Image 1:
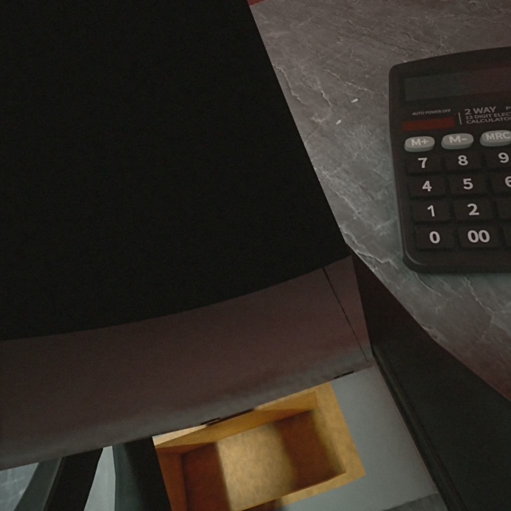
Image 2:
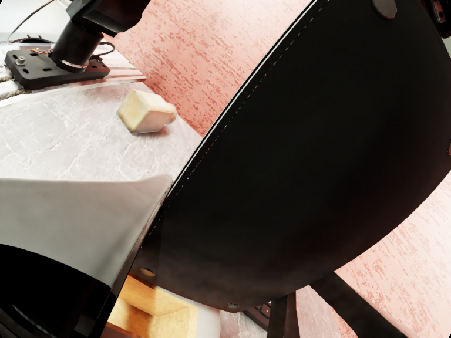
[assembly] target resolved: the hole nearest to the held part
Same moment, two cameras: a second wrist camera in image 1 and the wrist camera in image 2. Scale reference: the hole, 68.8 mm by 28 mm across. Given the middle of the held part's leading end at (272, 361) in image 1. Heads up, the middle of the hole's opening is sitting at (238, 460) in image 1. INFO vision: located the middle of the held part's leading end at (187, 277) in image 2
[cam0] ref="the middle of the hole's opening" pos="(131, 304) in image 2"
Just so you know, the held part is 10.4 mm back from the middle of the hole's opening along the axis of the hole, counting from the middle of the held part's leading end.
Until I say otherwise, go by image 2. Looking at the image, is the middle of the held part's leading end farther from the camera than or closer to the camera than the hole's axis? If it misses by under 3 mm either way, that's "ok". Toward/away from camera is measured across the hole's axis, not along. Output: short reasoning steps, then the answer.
Image 2: leading end at (187, 277), hole at (131, 304)
Image 1: leading end at (272, 361), hole at (238, 460)
Let g be the gap along the axis, d the offset away from image 2's camera, and s the offset downward in image 2
s ≈ -1.0 mm
In image 2 it looks 35.2 mm out along the axis: 0.46 g + 0.89 d + 0.01 s = 35.2
In image 1 it looks -32.6 mm across the axis (down is positive): -0.94 d + 0.34 s = -32.6
Solving: g = 10.1 mm, d = 34.3 mm
So: Farther
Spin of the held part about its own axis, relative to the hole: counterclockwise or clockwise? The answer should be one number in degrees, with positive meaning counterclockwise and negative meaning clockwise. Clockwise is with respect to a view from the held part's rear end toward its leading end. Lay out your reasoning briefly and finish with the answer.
Across its leading end, its midline runs from (133, 249) to (235, 295)
Matched to the hole, that would run from (133, 250) to (235, 294)
So it's rolled about 1° clockwise
So: -1
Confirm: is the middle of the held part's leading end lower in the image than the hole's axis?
No
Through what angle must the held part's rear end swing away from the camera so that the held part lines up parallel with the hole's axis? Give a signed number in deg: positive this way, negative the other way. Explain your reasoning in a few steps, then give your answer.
If it were straight, the held part would be seen about 45° from end-on
It's seen about 32° from end-on
Its rear end leans 45 - 32 = 13° closer to the camera, so its leading end points farther from the camera
So: 13
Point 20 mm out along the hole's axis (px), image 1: (224, 458)
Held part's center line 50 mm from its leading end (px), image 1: (215, 348)
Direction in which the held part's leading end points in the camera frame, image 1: [0.32, 0.34, 0.89]
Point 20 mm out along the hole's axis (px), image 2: (151, 296)
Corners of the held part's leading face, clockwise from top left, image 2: (142, 232), (237, 278), (234, 313), (123, 268)
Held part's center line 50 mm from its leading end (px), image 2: (244, 237)
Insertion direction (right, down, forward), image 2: [-0.72, 0.63, 0.29]
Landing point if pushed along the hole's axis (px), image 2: (177, 282)
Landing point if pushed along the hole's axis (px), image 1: (276, 368)
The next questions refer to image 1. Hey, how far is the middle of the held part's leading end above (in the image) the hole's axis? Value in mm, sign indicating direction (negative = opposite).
31.2
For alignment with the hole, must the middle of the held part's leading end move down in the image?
Yes
